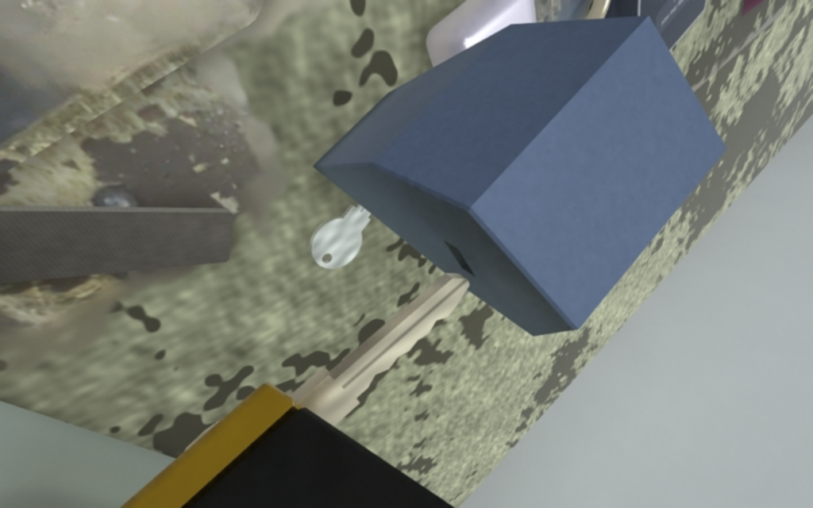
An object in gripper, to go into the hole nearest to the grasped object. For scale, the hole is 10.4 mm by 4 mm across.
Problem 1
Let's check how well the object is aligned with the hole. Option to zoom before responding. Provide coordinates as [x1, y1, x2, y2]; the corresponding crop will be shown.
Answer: [350, 200, 560, 410]
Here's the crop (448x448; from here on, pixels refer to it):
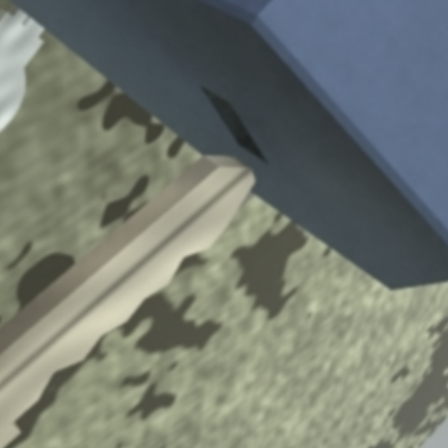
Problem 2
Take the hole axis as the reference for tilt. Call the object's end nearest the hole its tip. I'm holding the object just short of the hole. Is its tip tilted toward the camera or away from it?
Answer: Away from the camera.
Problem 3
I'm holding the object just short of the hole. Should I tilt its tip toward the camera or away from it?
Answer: Toward the camera.
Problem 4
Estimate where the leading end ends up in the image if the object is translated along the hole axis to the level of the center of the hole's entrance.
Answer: (268, 138)
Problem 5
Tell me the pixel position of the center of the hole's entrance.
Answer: (235, 125)
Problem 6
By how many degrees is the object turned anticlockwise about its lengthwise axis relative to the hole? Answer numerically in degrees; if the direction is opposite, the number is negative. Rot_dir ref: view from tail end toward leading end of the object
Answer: 0
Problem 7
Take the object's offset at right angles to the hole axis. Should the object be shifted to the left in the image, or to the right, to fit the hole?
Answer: It should be shifted to the left.
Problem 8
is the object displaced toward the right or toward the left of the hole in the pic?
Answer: toward the right
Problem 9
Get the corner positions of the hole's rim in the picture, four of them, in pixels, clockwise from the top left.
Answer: (203, 89), (230, 105), (265, 160), (239, 143)
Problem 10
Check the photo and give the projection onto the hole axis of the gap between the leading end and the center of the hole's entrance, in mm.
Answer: 4
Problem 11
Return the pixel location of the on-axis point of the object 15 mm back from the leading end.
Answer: (124, 270)
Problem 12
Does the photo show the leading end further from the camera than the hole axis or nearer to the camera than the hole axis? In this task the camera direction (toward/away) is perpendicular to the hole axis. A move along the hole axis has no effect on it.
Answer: Nearer
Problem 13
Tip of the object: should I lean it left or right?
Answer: Left.
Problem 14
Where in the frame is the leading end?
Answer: (244, 166)
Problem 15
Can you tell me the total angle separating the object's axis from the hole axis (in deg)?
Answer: 9
